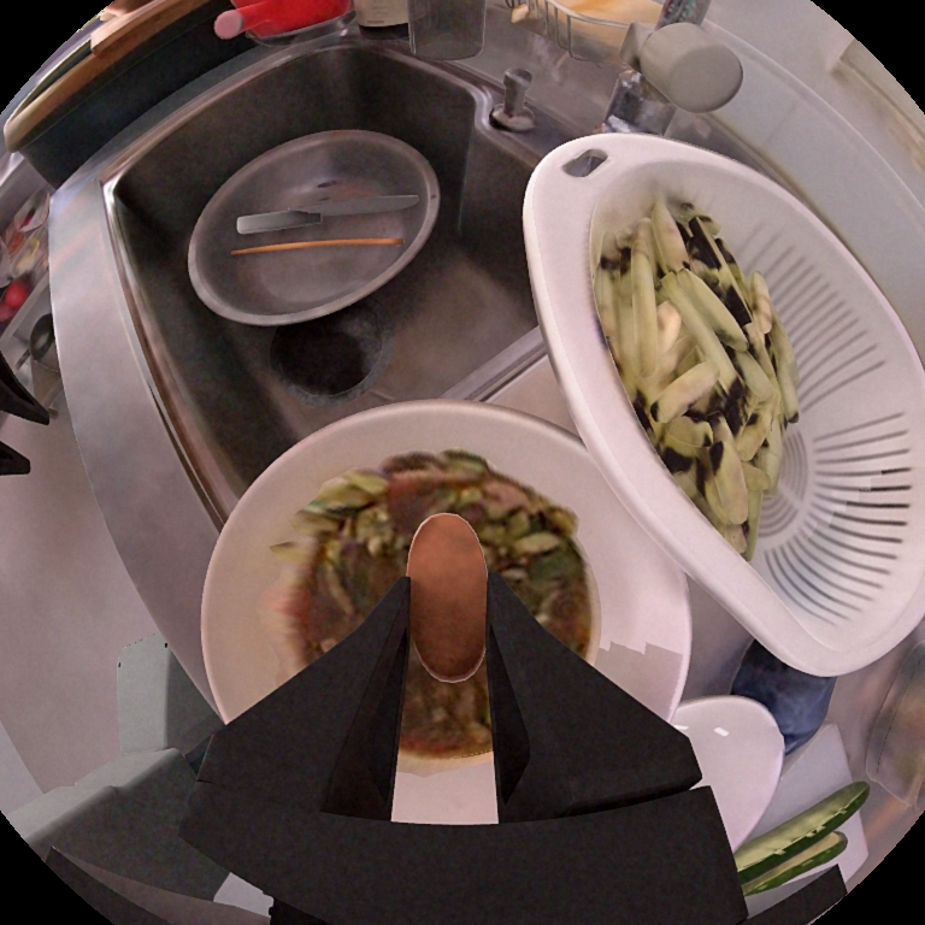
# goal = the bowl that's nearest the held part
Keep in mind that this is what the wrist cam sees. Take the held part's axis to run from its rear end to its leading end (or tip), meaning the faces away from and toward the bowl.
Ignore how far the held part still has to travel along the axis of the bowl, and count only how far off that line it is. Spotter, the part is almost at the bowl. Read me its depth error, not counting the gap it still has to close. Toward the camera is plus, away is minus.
+24.9 mm
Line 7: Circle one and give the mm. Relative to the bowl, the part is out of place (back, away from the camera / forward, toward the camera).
Forward, toward the camera, 24.9 mm
